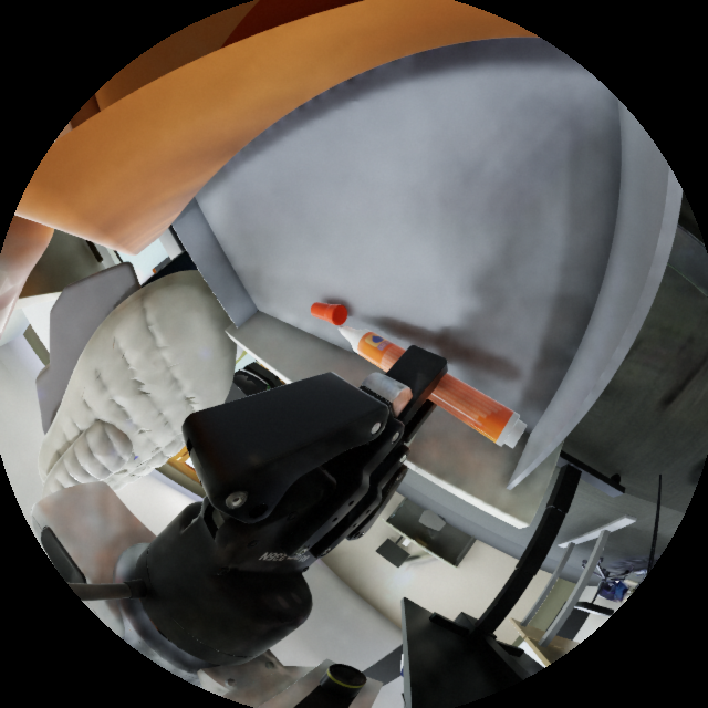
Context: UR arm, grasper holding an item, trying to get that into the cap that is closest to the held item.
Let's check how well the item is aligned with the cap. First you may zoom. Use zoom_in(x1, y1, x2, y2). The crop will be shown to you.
zoom_in(280, 270, 400, 390)
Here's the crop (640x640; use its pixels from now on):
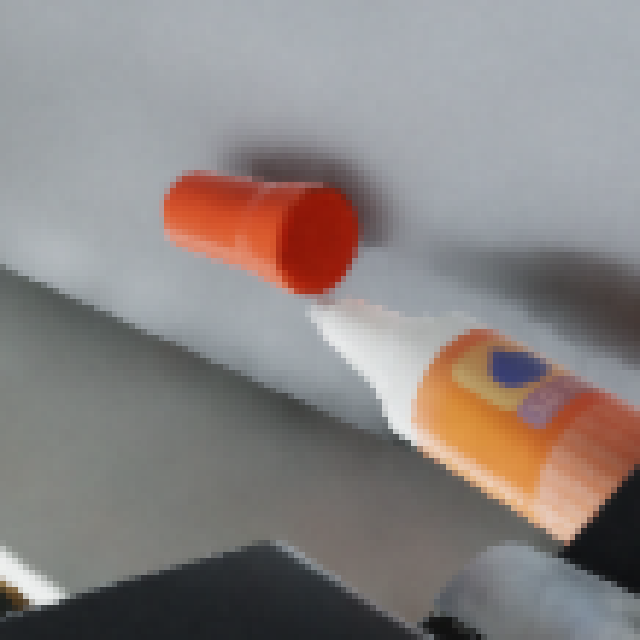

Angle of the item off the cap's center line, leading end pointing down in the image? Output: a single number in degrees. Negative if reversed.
-9

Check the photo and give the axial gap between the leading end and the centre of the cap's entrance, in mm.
1 mm

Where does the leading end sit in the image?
(316, 306)

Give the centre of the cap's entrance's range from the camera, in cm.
17.2 cm

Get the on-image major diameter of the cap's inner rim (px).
100 px

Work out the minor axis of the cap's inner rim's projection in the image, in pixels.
73 px

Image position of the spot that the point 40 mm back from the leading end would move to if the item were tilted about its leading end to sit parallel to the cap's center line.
(559, 383)

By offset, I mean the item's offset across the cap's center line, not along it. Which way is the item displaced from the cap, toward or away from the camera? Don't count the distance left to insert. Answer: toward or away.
away

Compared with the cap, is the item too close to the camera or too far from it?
Too far

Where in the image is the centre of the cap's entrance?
(318, 241)

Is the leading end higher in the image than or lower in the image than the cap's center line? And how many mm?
Lower, 8 mm

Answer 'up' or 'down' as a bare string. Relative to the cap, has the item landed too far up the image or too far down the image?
down

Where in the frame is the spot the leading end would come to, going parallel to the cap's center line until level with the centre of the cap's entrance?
(311, 305)
